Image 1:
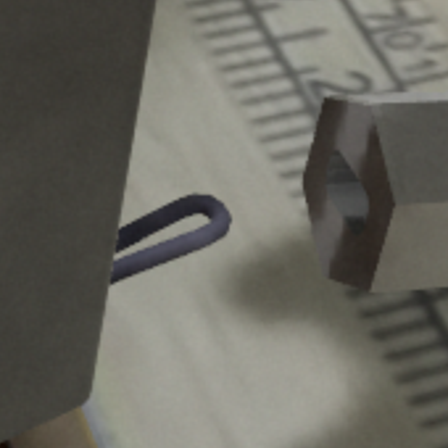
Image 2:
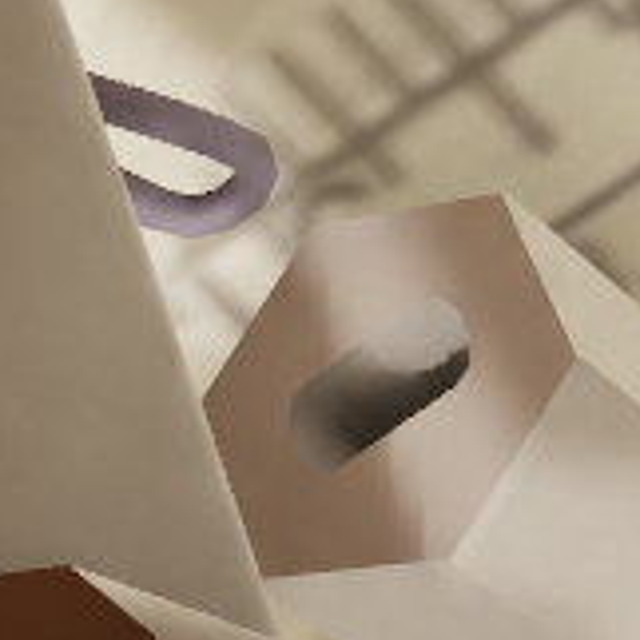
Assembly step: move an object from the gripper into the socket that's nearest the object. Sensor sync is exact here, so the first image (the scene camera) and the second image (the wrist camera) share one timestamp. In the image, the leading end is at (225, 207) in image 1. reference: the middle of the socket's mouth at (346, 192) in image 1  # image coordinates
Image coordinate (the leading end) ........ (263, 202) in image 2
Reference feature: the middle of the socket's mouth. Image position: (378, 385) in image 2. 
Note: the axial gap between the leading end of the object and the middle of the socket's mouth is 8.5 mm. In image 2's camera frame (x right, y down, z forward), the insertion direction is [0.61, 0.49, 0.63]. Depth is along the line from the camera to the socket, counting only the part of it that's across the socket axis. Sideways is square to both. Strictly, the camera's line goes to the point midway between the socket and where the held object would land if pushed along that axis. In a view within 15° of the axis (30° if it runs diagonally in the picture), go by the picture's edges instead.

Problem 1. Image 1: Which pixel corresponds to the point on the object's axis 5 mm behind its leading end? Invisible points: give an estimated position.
(169, 232)
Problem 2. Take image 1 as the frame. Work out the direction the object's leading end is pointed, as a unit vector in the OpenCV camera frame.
[0.65, -0.31, 0.69]
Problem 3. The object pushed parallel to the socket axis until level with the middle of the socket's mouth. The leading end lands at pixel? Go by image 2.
(402, 313)
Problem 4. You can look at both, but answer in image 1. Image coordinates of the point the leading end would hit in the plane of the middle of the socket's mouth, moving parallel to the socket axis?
(331, 200)
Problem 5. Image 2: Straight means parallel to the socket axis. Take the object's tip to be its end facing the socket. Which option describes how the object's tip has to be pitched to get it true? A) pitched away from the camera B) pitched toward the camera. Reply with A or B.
A
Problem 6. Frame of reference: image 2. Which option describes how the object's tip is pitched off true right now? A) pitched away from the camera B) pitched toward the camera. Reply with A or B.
B
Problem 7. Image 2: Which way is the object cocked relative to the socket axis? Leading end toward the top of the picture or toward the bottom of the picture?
up
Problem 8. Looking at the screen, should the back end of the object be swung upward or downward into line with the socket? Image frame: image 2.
upward
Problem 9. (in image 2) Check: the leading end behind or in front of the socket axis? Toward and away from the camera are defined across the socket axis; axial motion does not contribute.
behind
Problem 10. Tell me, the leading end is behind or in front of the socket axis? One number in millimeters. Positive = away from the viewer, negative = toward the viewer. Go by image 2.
1
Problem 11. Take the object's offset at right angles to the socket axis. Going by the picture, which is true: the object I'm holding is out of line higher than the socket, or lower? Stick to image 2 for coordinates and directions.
higher
